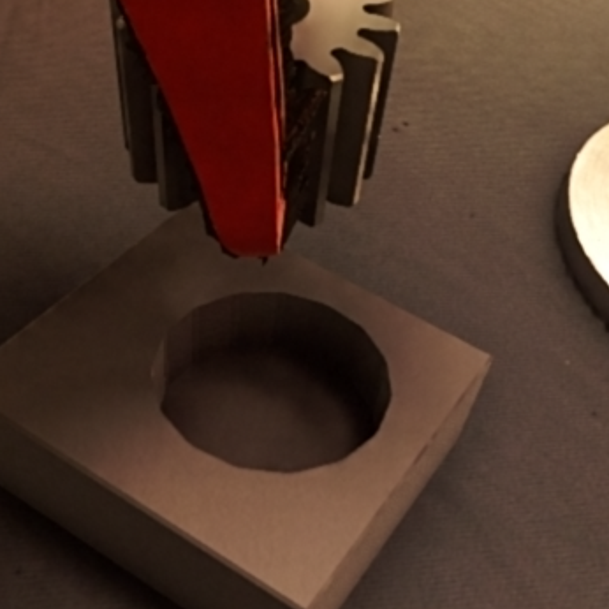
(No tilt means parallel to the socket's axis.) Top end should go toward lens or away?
away
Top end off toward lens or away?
toward
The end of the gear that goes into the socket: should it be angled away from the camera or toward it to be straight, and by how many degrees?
Toward the camera, 2°
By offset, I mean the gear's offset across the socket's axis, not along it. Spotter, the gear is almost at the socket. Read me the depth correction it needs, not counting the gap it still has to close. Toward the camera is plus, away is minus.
+25.8 mm
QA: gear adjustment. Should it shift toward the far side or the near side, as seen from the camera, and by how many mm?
Near side, 25.8 mm
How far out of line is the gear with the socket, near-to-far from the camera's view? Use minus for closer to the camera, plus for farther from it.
+25.8 mm
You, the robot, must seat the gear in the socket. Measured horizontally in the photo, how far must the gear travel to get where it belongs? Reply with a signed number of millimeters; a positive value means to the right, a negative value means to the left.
+7.4 mm
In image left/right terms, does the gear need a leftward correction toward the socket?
No
